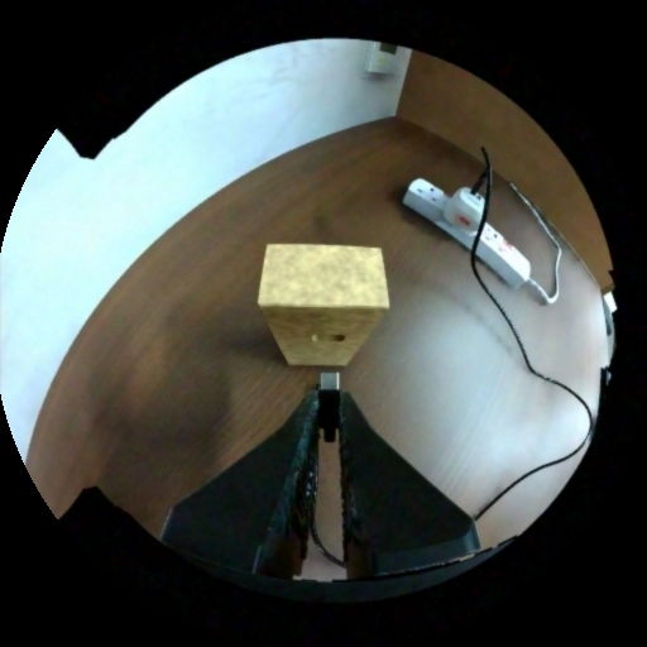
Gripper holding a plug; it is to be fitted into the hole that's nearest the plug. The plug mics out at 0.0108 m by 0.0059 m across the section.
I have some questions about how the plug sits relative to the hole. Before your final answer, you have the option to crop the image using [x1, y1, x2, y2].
[270, 300, 430, 460]
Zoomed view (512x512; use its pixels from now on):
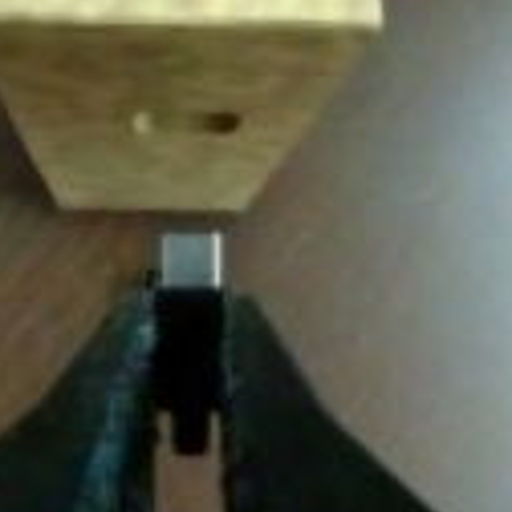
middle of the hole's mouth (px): [187, 123]
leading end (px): [191, 234]
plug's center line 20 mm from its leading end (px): [191, 374]
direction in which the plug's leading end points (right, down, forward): [0.01, -0.96, 0.27]
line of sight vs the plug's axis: 87 degrees
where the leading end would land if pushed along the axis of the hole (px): [191, 116]
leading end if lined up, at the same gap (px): [187, 238]
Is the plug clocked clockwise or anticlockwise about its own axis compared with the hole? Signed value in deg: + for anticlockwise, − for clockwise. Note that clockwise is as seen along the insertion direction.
-2
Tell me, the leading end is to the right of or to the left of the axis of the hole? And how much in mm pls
0.7 mm right
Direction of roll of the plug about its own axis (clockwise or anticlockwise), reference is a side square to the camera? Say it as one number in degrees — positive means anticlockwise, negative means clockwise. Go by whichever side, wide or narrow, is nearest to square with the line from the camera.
-6
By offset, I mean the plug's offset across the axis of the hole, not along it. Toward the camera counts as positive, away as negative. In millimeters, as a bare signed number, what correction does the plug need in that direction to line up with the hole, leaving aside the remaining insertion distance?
-3.5
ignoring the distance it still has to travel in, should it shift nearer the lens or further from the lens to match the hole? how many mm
further from the lens, 3.5 mm
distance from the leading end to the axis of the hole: 3.5 mm
